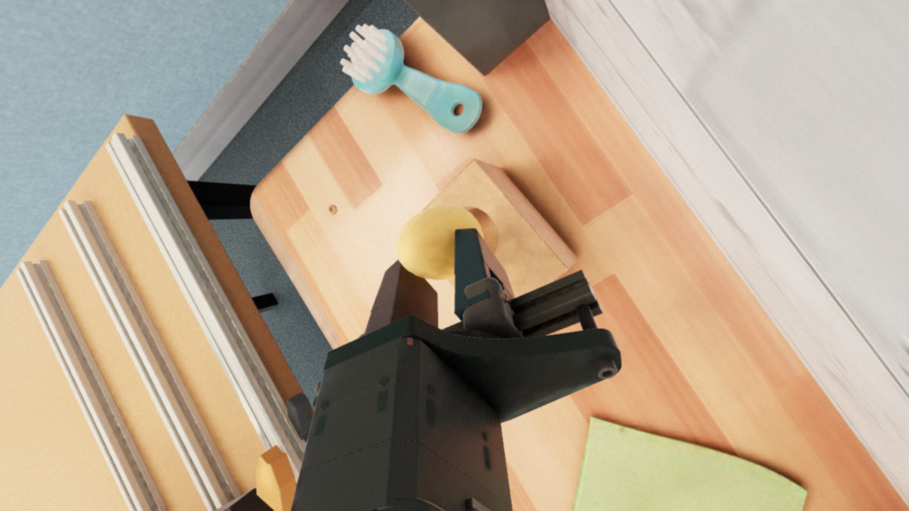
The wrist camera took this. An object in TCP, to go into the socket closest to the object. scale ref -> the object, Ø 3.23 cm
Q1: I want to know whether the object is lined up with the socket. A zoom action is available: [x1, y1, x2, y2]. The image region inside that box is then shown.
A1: [330, 120, 540, 330]
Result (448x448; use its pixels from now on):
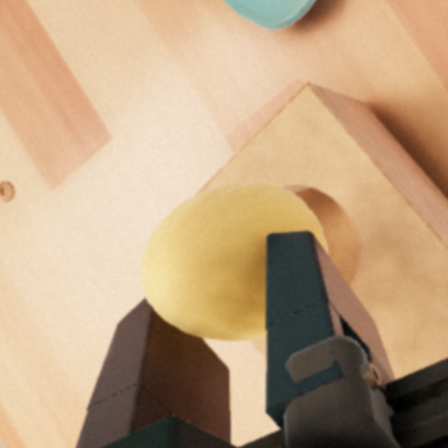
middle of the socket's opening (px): (292, 252)
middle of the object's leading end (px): (254, 259)
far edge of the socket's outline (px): (231, 263)
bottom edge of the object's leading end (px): (268, 335)
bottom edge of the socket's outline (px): (305, 319)
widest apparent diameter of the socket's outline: 136 px
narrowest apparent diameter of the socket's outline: 127 px
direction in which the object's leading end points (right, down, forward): [0.32, -0.09, 0.94]
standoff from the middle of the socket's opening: 32.0 mm
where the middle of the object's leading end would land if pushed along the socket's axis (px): (304, 250)
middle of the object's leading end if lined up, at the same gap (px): (241, 262)
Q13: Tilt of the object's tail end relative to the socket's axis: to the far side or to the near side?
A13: near side
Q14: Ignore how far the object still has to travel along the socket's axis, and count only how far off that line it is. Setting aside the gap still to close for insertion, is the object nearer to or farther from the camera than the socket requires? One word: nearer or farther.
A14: nearer
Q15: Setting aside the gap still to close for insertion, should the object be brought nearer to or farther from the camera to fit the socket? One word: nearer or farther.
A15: farther
